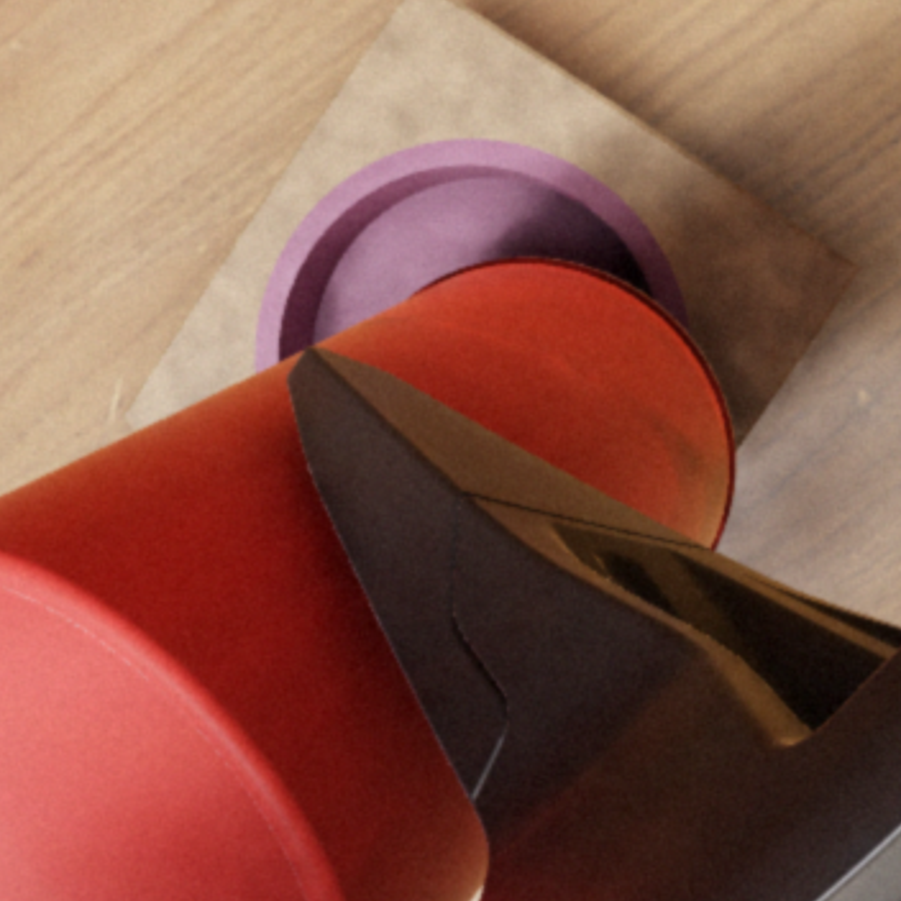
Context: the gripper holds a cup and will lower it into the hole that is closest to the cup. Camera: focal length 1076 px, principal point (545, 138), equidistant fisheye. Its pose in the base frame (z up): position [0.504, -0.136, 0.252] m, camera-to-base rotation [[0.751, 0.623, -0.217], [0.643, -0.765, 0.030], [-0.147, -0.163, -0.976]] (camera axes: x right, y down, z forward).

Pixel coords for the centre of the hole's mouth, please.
(463, 363)
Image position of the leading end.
(532, 457)
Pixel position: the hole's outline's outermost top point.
(465, 164)
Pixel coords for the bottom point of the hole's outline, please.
(464, 558)
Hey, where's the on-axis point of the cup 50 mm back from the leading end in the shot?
(439, 540)
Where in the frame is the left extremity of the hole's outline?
(277, 357)
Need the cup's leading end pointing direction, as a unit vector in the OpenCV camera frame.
[0.25, 0.05, 0.97]
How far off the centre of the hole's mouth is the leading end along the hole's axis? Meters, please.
Hard to tell from nearly end-on: probably 0.0010 to 0.0230 m. A look from the side would settle it.
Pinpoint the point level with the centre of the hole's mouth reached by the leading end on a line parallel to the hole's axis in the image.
(544, 448)
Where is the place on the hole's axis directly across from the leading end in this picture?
(446, 366)
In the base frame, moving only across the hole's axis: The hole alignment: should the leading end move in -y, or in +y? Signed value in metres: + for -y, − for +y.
-0.0021
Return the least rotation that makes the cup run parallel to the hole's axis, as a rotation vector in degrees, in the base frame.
[-9, 0, 0]
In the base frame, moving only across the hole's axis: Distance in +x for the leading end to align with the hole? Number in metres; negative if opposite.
-0.0232
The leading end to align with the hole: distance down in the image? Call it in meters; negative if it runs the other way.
-0.0167
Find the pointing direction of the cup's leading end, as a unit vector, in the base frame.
[0.01, 0.15, -0.99]
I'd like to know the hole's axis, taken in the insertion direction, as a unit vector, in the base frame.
[0.00, 0.00, -1.00]
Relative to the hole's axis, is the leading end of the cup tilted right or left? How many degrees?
Right, 6 deg
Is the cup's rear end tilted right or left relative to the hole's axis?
Left
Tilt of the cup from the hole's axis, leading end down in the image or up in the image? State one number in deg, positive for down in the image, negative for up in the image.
-6
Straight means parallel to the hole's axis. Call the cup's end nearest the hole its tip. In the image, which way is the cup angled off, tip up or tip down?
Tip up
